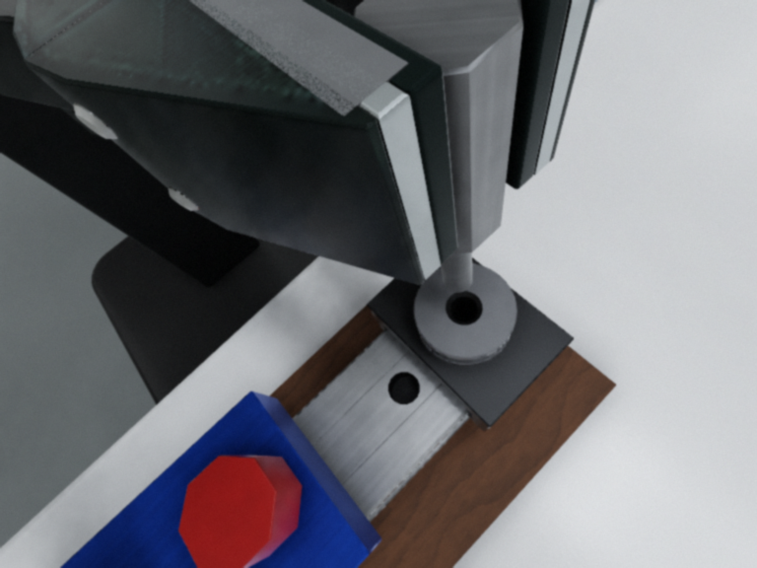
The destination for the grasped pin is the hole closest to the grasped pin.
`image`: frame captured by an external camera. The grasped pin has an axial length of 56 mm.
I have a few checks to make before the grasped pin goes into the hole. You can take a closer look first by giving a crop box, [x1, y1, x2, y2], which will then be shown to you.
[410, 230, 520, 340]
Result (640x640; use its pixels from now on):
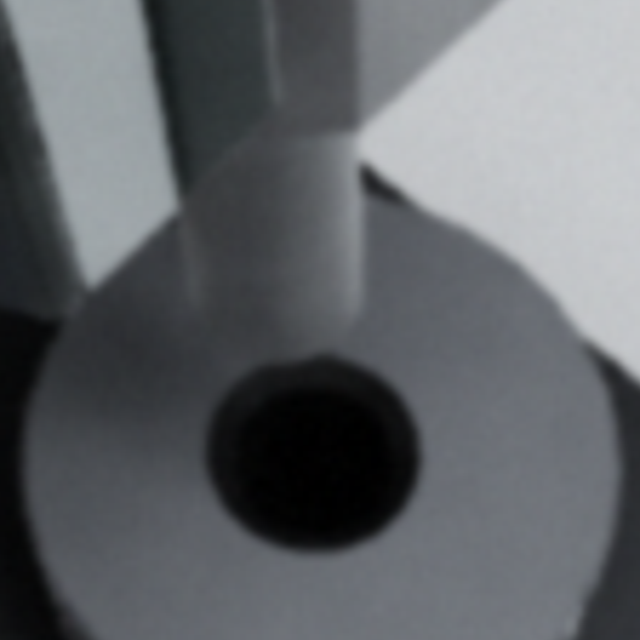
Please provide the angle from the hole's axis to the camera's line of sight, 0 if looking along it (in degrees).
19
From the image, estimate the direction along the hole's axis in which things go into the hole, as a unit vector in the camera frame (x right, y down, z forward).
[0.18, 0.39, 0.90]
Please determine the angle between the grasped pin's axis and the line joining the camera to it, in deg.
23
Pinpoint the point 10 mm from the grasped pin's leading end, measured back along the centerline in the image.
[265, 174]
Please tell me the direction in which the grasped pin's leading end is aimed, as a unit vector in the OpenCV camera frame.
[0.22, 0.39, 0.90]
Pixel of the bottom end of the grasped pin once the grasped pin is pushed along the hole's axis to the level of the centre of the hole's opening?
[277, 417]
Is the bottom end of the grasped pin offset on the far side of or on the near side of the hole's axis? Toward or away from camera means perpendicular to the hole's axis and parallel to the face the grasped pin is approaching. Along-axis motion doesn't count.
far side
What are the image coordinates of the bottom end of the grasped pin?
[277, 296]
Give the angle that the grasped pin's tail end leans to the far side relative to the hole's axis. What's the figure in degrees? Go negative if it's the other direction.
0
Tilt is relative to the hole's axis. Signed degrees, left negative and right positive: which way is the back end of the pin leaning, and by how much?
-2°
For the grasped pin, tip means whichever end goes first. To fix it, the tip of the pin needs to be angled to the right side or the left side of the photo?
It needs to be angled to the left side.
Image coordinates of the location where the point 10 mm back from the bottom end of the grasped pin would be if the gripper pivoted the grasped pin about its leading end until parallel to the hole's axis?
[276, 174]
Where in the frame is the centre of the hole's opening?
[312, 452]
